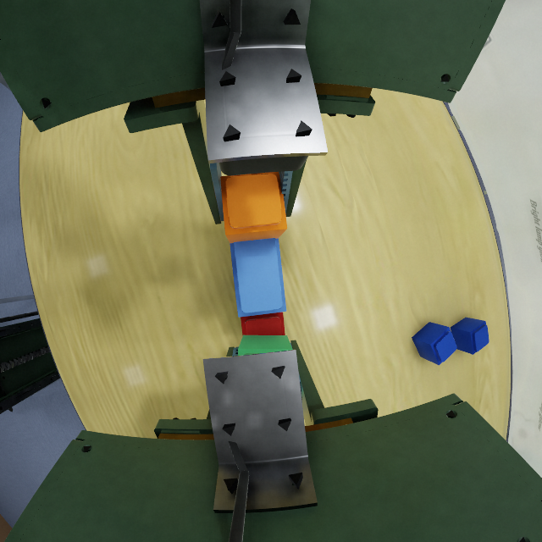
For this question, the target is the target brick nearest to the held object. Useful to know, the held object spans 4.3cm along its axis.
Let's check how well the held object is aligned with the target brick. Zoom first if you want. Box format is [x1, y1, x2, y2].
[230, 280, 350, 400]
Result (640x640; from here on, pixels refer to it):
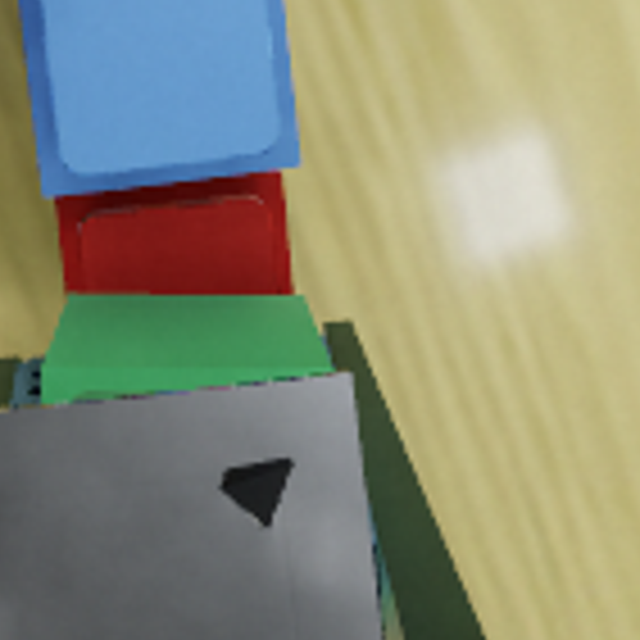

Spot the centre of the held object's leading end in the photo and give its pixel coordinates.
[186, 407]

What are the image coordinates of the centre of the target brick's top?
[183, 303]

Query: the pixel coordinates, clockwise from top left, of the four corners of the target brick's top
[73, 217], [271, 195], [289, 383], [96, 407]

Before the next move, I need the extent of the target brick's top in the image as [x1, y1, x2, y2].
[73, 195, 289, 407]

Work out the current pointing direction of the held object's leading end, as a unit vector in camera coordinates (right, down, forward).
[-0.02, 0.02, 1.00]

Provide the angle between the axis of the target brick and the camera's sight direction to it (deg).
14.1°

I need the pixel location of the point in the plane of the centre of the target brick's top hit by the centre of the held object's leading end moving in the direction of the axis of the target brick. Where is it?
[184, 399]

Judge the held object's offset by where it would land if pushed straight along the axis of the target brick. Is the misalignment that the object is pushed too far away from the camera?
Yes

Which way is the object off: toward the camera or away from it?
Away from the camera, 13.6 mm.

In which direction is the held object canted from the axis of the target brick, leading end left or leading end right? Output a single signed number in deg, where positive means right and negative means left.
3.8

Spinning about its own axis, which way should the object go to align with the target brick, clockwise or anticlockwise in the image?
It should go anticlockwise.

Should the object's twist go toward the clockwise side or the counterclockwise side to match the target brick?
counterclockwise
